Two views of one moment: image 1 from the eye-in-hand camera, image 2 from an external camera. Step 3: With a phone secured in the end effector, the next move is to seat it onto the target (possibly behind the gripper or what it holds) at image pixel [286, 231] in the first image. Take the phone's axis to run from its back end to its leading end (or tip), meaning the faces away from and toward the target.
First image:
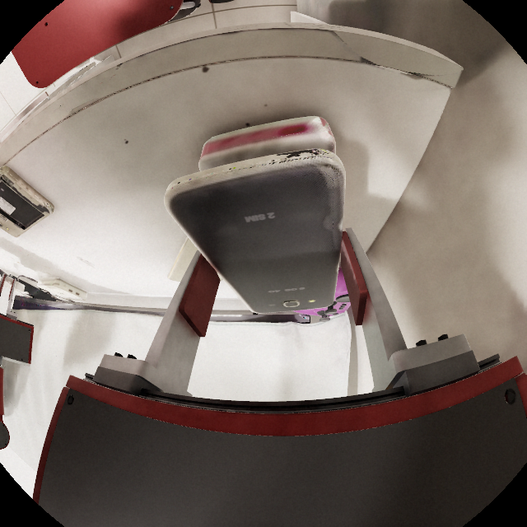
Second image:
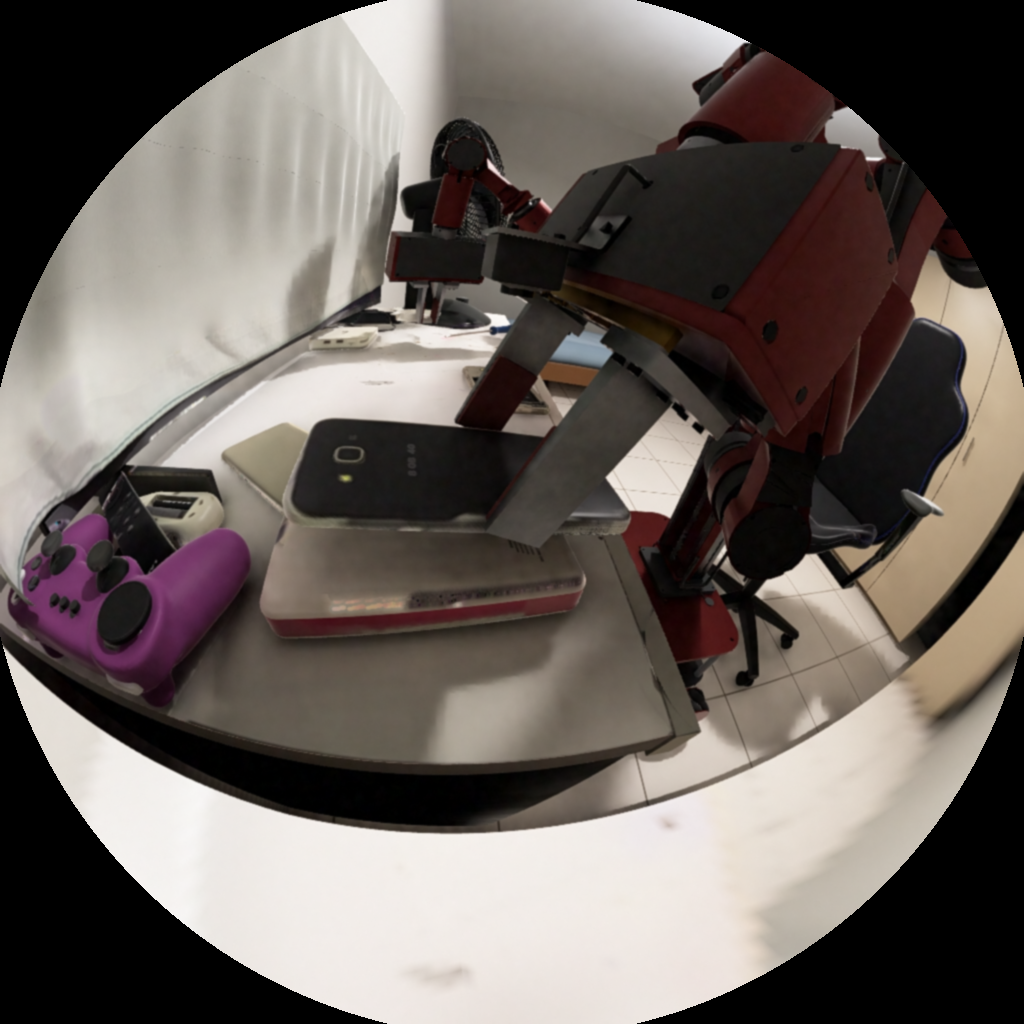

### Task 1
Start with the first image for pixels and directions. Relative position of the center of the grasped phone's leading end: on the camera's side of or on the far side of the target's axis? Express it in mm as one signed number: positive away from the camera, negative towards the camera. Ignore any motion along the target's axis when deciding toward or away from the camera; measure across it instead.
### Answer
-18.8
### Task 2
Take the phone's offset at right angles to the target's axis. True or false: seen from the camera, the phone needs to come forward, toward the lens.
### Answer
False
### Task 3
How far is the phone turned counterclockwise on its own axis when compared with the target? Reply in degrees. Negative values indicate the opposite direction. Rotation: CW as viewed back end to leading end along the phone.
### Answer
-1
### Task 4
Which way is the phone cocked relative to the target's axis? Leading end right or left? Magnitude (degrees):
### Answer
left, 1°
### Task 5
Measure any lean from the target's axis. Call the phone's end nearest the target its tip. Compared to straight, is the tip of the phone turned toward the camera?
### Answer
No
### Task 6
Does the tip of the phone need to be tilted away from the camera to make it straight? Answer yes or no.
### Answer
no
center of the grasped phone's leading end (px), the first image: (278, 261)
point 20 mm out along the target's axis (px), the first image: (288, 256)
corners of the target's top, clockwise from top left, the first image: (199, 168), (330, 144), (330, 266), (266, 272)
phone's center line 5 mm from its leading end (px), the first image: (278, 268)
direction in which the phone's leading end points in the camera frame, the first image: [0.00, -0.86, 0.51]
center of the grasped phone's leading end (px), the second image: (462, 478)
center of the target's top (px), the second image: (420, 540)
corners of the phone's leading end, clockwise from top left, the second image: (315, 429), (574, 452), (632, 536), (278, 527)
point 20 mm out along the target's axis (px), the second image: (419, 507)
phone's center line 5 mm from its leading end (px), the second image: (464, 468)
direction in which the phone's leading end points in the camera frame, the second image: [-0.25, 0.76, 0.59]
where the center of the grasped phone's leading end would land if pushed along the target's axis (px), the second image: (458, 532)
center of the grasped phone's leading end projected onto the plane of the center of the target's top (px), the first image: (276, 217)
